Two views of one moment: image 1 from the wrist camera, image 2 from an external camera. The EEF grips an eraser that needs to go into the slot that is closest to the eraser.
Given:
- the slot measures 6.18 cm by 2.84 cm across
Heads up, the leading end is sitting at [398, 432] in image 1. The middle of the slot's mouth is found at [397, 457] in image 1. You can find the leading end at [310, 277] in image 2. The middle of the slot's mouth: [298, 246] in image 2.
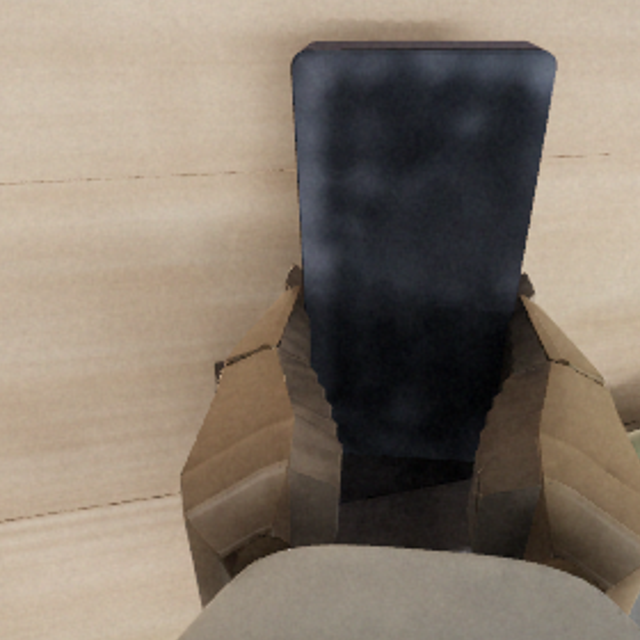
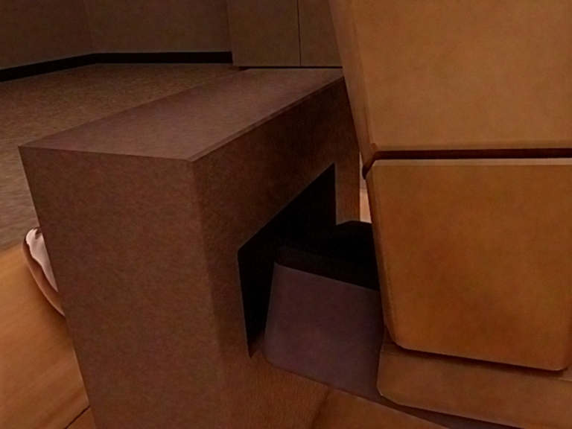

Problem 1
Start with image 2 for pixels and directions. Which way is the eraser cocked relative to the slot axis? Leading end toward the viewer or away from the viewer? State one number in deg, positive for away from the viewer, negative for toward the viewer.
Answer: -2
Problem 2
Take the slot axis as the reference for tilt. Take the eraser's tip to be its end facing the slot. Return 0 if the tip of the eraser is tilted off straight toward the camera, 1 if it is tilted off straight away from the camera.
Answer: 0
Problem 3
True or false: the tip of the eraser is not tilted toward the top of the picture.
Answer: False
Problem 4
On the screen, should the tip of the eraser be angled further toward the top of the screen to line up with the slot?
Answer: No
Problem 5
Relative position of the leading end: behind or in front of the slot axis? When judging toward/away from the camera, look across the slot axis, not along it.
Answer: behind
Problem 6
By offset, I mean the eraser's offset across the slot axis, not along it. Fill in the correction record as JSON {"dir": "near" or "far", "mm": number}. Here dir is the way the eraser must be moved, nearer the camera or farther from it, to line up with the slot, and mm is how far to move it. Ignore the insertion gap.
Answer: {"dir": "near", "mm": 1.6}
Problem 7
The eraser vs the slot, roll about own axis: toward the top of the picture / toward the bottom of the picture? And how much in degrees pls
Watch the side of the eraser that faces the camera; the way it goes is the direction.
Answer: up, 18 degrees
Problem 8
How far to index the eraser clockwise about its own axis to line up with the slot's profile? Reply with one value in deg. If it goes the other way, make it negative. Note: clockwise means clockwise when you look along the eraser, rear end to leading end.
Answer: -18
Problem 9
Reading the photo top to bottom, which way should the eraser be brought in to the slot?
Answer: Toward the top
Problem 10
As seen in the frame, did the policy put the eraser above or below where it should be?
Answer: Below
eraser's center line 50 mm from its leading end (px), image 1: [405, 308]
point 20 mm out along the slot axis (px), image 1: [401, 414]
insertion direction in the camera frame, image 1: [0.00, 0.86, 0.50]
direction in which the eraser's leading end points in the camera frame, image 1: [0.00, 0.90, 0.43]
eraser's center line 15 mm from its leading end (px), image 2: [364, 291]
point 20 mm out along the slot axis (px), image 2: [370, 257]
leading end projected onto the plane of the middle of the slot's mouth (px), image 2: [295, 275]
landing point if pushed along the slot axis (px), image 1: [398, 441]
